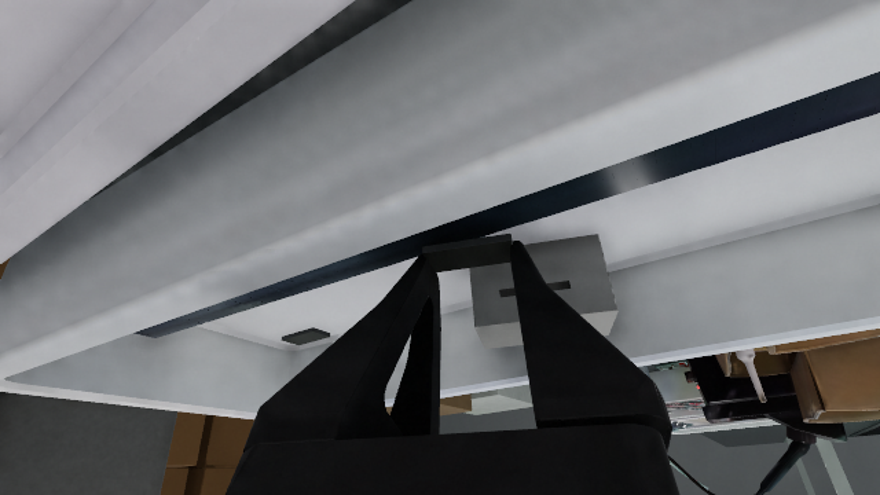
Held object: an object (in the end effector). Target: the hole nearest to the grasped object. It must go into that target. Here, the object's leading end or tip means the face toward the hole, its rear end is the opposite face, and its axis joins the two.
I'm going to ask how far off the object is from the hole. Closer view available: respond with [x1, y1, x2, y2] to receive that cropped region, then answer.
[340, 110, 640, 410]
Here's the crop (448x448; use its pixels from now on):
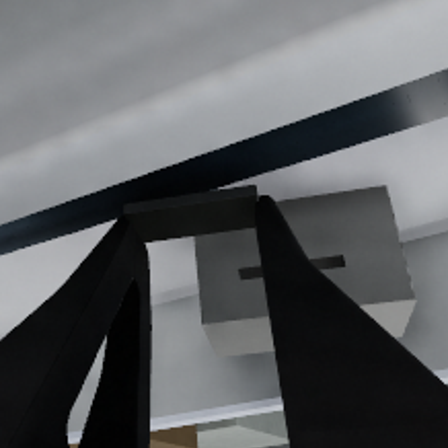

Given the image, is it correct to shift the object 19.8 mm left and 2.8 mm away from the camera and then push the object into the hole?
Not yet. That move goes the wrong way. Move the object 19.8 mm right and 2.8 mm away from the camera. Then slide it straight in.
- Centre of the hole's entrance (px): (290, 267)
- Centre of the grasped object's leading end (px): (200, 230)
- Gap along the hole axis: 38.7 mm
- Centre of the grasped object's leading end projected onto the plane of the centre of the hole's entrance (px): (221, 290)
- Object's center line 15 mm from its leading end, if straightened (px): (190, 199)
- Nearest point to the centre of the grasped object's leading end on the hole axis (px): (285, 202)
